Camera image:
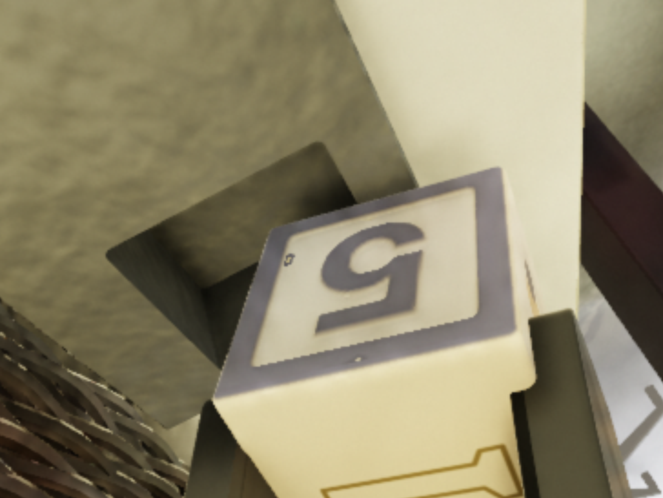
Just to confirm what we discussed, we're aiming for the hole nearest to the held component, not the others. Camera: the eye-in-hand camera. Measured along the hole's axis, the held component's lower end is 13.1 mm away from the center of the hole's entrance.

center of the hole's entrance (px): [266, 268]
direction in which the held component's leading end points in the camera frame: [0.07, -0.58, 0.81]
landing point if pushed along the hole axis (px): [387, 226]
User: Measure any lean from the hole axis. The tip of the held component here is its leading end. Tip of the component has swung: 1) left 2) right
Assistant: 2
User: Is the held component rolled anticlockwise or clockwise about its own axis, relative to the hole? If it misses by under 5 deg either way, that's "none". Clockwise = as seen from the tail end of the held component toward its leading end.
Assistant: none
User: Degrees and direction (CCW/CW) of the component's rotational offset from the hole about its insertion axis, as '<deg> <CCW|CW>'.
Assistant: 2 CW
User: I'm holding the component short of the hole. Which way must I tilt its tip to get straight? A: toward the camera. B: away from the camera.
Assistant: A
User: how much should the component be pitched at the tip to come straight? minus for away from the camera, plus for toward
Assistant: +16°
